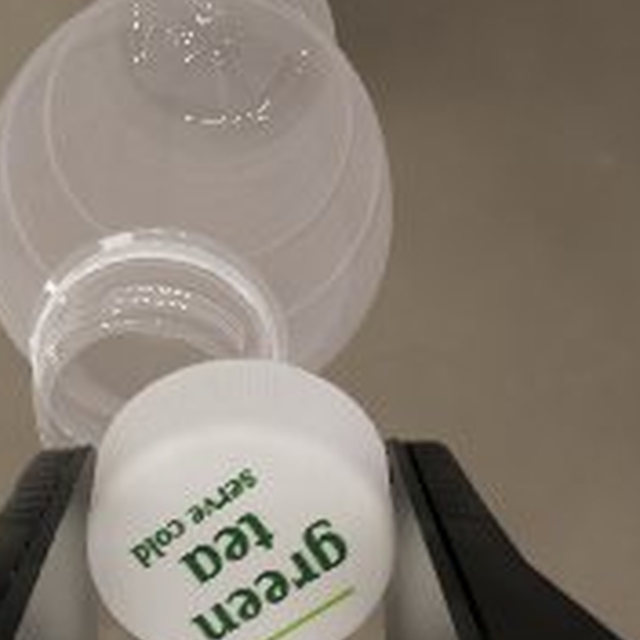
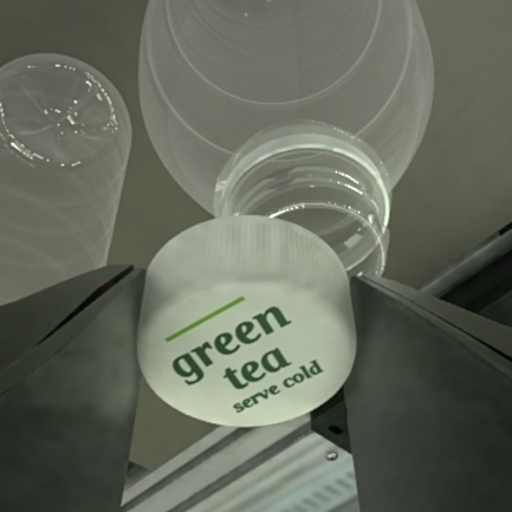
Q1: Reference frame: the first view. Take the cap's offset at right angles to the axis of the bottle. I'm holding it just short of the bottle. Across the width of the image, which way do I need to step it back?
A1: To the left.
